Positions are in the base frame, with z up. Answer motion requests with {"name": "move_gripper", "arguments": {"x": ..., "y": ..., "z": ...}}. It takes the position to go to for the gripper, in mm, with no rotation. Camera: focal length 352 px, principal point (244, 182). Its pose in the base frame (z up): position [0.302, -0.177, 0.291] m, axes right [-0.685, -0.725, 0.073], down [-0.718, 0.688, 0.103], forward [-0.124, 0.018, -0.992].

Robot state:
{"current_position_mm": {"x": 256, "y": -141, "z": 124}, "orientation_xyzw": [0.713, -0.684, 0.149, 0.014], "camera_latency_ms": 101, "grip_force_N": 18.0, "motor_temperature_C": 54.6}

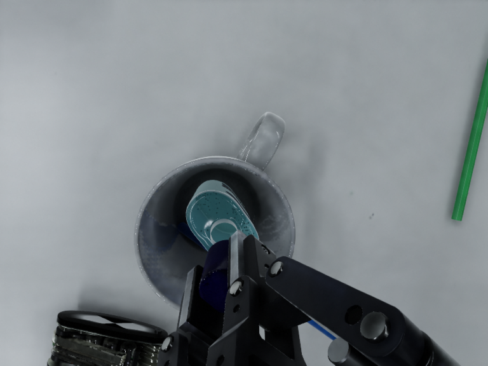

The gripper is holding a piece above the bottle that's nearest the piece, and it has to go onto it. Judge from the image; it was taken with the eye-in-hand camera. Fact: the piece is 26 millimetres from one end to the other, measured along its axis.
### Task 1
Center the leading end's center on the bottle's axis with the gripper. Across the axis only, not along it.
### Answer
{"name": "move_gripper", "arguments": {"x": 263, "y": -146, "z": 124}}
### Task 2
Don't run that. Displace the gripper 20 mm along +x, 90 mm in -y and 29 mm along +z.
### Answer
{"name": "move_gripper", "arguments": {"x": 276, "y": -231, "z": 153}}
